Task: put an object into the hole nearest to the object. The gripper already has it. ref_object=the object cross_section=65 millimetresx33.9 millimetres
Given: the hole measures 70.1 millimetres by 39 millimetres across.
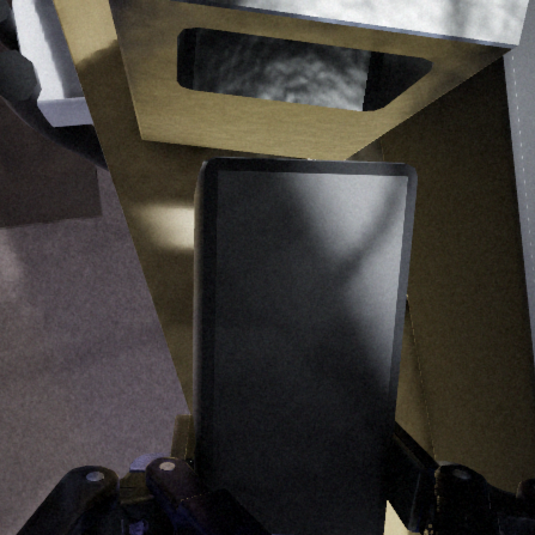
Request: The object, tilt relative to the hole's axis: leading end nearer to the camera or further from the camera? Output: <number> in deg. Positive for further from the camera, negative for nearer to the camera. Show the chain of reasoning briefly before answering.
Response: If it were straight, the object would be seen about 77° from end-on
It's seen about 75° from end-on
Its rear end leans 77 - 75 = 2° nearer to the camera, so its leading end points further from the camera
Answer: 2
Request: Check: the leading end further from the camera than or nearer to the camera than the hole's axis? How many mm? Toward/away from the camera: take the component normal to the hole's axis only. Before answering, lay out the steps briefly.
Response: Leading end at (298, 171), hole at (293, 76)
Gap along the axis ≈ 25.6 mm
Pushed straight in, it lands at (310, 80)
Its miss has a component of 3.9 px further from the camera
Scale that way ≈ 1.5 px/mm
Offset = 3.9 / 1.5 = 2.6 mm
Answer: 2.6 mm further
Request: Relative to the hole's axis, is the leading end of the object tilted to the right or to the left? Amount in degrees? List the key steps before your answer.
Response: Leading end at (298, 171)
50 mm back along its center line: (290, 329)
If it were straight, that would be at (277, 328)
The difference has a component of 12.6 px to the right
At about 2.97 px/mm, that's 12.6 / 2.97 = 4.2 mm
Its rear end leans asin(4.2 / 50) = 5° that way, so its leading end points to the left
Answer: 5° left
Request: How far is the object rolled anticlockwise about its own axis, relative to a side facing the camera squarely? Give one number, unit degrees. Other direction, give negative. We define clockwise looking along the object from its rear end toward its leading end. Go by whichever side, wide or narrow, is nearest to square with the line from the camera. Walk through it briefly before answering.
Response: Across its leading end, its midline runs from (200, 168) to (393, 174)
Square to the camera, that would run from (202, 175) to (402, 166)
So it's rolled about 15° clockwise
Answer: -15
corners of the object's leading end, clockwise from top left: (204, 151), (419, 159), (371, 187), (198, 181)
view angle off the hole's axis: 68°
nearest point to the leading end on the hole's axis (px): (282, 168)
